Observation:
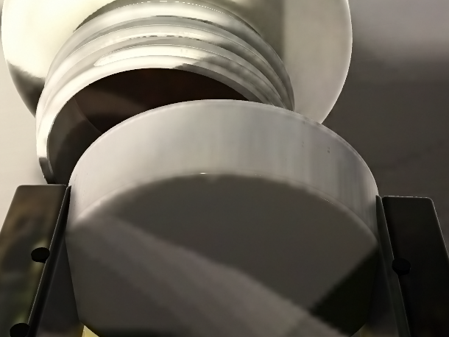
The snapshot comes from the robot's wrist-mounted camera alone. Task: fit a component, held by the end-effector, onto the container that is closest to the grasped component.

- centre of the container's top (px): (162, 160)
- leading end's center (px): (222, 212)
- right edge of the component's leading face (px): (376, 222)
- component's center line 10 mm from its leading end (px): (220, 276)
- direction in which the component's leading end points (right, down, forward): [0.03, -0.64, 0.77]
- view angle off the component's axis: 50 deg
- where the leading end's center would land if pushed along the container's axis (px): (224, 162)

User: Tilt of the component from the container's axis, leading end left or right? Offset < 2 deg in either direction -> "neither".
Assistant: neither

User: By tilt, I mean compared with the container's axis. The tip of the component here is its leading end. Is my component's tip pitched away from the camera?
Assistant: No.

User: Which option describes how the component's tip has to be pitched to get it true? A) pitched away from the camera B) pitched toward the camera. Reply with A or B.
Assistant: A
